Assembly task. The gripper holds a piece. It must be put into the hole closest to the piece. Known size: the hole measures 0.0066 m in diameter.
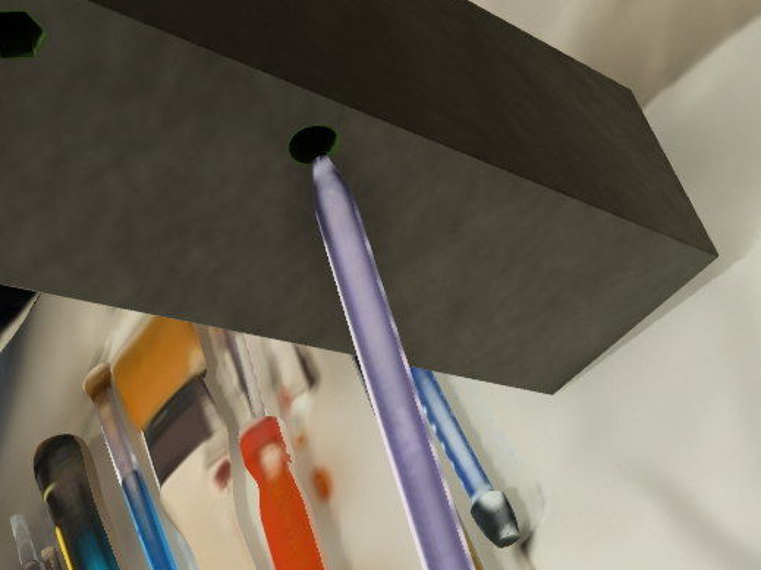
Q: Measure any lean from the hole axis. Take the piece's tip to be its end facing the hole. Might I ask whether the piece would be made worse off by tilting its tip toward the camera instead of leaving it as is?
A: Yes
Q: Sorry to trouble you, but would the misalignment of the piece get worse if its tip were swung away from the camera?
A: No
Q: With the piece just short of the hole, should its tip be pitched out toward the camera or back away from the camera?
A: Back away from the camera
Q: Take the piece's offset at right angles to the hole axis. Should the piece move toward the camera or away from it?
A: away
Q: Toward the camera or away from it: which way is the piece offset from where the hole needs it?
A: Toward
